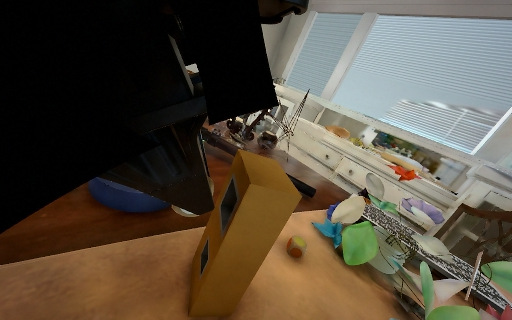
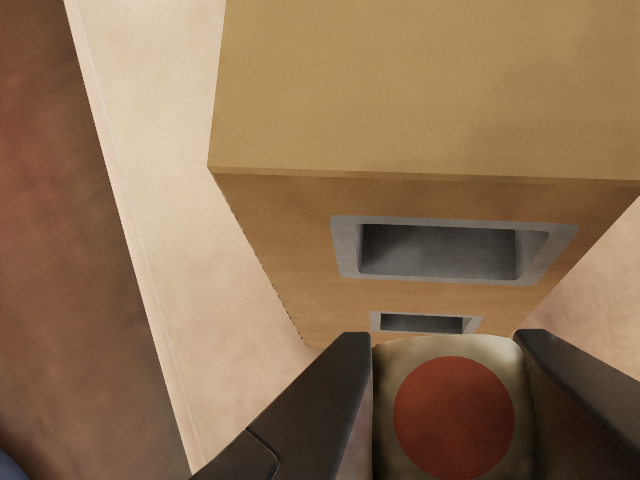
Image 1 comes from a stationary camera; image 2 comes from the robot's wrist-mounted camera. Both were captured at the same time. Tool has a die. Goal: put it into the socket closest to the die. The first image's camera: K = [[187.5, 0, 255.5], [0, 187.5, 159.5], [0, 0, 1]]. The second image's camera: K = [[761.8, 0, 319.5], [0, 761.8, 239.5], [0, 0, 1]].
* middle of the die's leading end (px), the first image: [209, 195]
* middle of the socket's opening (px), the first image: [227, 203]
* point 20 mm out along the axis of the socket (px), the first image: [199, 197]
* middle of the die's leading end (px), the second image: [440, 345]
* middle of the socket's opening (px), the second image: [443, 254]
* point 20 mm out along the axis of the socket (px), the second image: [441, 389]
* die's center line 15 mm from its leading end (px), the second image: [448, 455]
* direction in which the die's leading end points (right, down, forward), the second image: [-0.03, -0.96, 0.29]
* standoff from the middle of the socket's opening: 14.1 mm
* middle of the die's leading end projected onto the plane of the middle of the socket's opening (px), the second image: [442, 249]
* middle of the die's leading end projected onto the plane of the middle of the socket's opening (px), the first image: [229, 199]
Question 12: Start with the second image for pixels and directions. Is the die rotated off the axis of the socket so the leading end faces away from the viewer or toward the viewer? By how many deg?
toward, 1°
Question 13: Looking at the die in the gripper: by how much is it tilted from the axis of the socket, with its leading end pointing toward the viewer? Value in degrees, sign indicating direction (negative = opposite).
1
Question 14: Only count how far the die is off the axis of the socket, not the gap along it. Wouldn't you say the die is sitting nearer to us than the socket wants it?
Yes
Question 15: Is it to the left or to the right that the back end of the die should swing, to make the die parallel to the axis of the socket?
left
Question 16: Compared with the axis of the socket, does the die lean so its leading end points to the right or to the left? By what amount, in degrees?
left, 5°
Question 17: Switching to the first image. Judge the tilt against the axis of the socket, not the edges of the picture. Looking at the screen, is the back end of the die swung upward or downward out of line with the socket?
downward
